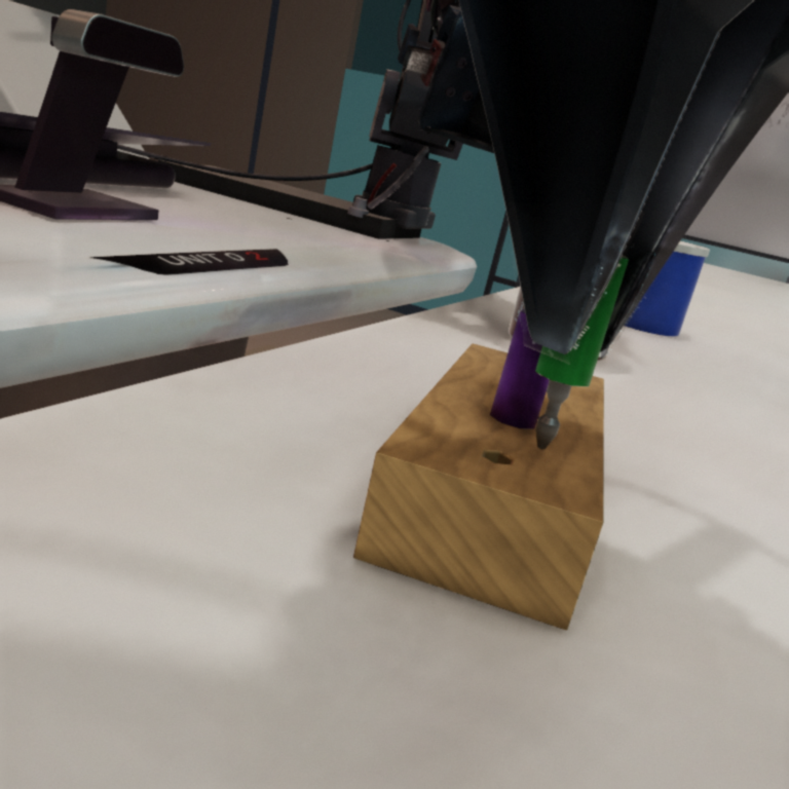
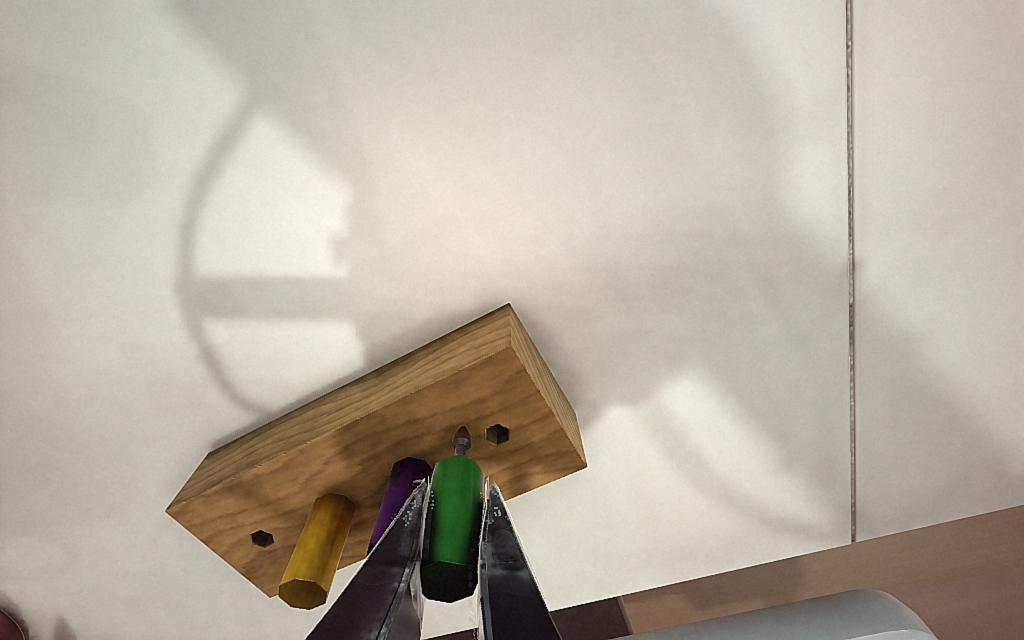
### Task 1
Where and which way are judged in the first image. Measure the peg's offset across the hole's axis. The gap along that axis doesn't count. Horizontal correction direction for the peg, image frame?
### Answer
left
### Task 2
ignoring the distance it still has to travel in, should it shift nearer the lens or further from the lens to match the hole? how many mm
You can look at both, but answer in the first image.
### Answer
nearer the lens, 5.3 mm
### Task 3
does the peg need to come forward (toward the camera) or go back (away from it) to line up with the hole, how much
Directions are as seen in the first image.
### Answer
forward, 5.3 mm
